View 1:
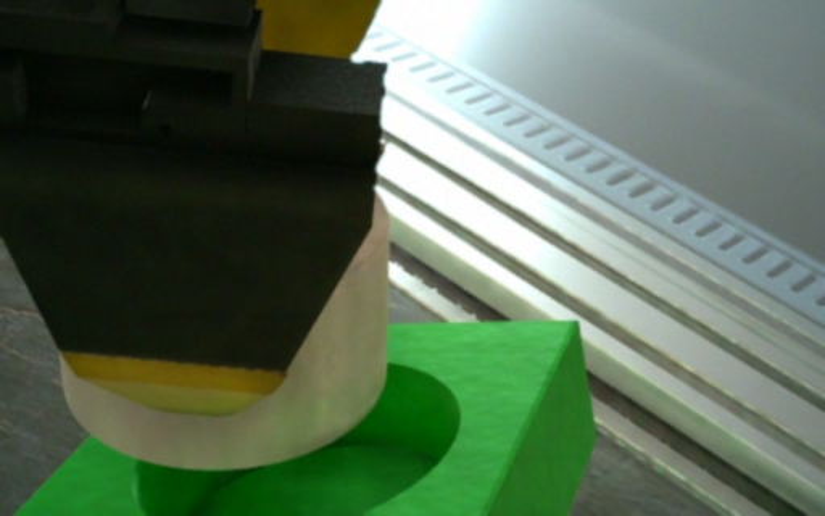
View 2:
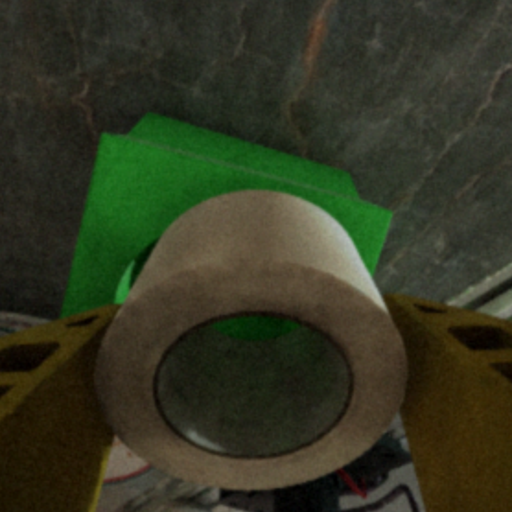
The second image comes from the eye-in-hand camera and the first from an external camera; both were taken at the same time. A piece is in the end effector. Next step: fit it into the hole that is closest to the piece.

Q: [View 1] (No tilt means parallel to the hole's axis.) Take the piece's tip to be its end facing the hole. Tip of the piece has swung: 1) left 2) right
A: 1

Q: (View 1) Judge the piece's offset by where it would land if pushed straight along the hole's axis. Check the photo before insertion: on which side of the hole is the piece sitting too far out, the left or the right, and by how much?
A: The left, 10.0 mm

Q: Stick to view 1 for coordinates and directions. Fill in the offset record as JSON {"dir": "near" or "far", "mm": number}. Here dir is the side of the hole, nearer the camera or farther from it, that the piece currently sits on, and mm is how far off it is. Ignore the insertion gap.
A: {"dir": "far", "mm": 15.7}

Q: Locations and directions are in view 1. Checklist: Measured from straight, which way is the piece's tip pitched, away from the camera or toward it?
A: The tip is pitched 10° away from the camera.
